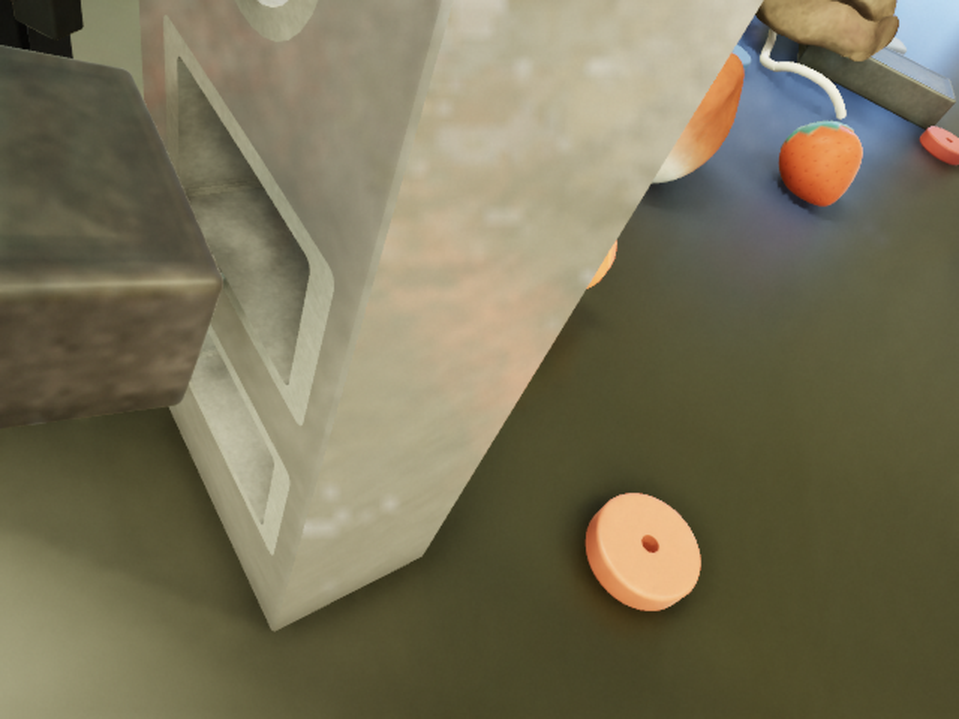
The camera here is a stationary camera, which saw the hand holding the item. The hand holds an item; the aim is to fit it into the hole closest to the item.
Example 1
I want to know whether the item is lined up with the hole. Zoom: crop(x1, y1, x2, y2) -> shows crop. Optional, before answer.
crop(0, 10, 550, 560)
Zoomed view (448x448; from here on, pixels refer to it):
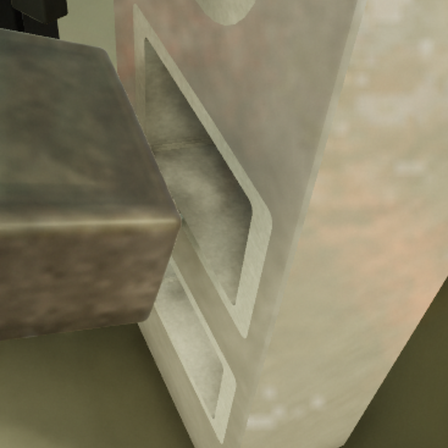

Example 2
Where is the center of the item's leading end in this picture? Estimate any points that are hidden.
(129, 182)

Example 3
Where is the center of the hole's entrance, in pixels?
(189, 171)

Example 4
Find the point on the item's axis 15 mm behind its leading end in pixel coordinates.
(43, 180)

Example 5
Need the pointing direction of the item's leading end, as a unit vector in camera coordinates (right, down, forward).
[0.73, -0.09, 0.68]

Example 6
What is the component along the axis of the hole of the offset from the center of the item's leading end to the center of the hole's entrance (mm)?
12 mm

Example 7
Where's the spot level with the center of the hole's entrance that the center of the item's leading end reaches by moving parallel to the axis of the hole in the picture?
(186, 173)

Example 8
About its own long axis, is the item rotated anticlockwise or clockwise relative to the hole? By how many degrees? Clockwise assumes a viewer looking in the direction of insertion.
clockwise, 1.3°

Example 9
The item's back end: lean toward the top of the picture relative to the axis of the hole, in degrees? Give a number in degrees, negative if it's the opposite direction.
11.0

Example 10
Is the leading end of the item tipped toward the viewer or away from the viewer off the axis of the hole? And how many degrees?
away, 6.5°

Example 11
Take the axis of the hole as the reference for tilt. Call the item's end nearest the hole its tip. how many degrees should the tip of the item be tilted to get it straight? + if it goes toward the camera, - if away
+6.5°

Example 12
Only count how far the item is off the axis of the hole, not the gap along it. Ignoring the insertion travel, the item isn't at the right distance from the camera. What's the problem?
It's too far from the camera.
